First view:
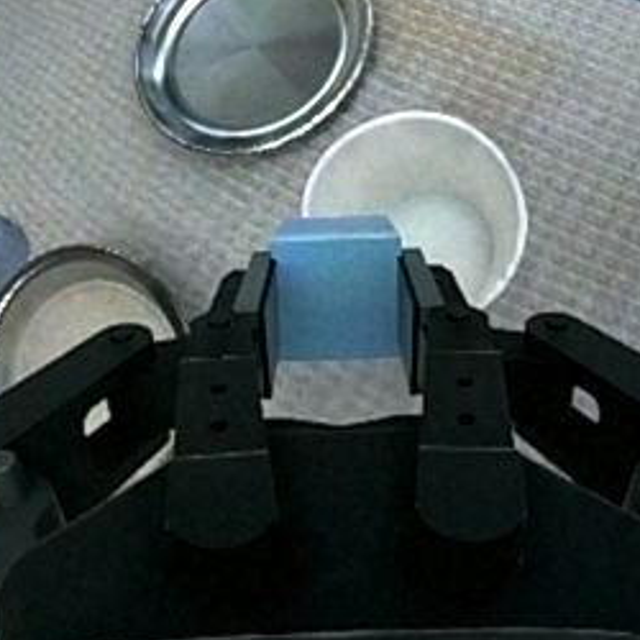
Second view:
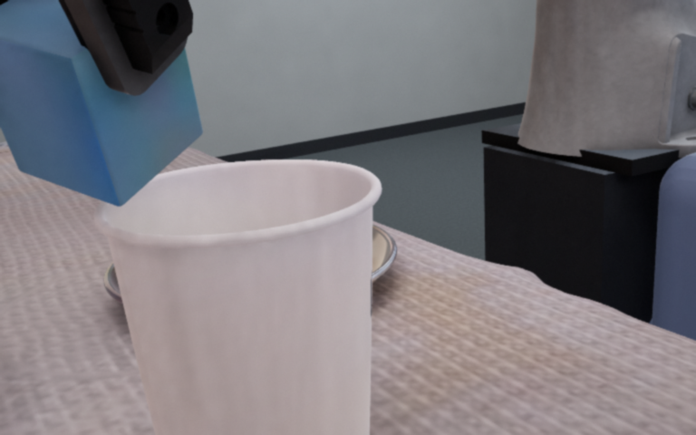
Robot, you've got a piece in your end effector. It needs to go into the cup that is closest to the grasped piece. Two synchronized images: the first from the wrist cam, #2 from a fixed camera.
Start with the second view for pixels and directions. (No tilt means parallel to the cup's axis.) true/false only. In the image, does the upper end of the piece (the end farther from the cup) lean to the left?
true
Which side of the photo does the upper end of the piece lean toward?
The left.
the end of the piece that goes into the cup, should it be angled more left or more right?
left
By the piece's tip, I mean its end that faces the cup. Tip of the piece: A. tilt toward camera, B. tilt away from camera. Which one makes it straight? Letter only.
A
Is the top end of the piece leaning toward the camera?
Yes
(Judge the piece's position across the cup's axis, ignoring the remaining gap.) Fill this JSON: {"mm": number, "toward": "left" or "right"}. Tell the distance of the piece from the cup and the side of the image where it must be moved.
{"mm": 28, "toward": "right"}
